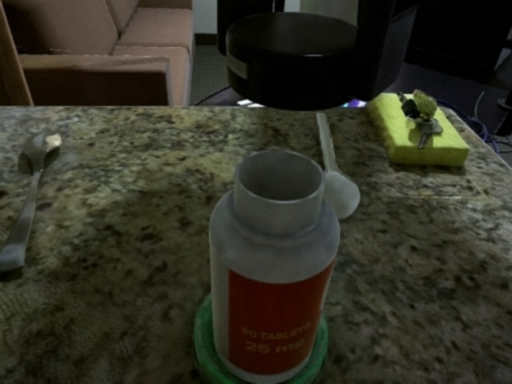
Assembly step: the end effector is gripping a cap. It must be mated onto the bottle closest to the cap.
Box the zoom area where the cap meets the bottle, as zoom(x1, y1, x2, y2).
zoom(160, 0, 450, 290)
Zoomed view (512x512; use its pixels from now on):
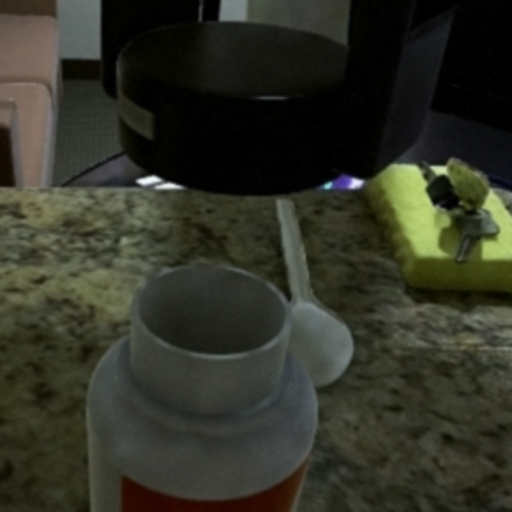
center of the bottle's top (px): (211, 307)
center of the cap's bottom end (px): (236, 141)
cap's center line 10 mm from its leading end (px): (242, 82)
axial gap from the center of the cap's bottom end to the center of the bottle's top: 3.29 cm
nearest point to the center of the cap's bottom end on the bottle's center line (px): (228, 147)
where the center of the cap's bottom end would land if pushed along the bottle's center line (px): (218, 299)
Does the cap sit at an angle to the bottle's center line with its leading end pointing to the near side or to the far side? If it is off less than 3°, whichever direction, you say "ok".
ok
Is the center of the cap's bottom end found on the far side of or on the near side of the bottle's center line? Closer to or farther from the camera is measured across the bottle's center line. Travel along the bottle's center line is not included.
far side
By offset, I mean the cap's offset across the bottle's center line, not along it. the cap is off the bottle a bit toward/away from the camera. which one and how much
away, 2.9 mm
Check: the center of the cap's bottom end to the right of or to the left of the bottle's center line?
right
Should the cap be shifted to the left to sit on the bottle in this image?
Yes
